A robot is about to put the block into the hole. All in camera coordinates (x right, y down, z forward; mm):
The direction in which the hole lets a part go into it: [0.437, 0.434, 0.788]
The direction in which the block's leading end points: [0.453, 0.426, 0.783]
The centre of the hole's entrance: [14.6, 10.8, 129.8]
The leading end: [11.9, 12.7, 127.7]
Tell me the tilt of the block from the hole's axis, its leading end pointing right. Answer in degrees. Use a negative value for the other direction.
1

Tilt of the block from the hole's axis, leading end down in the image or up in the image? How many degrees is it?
0°

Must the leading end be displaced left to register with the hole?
no

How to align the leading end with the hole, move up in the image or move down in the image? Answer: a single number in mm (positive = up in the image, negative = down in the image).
2.7
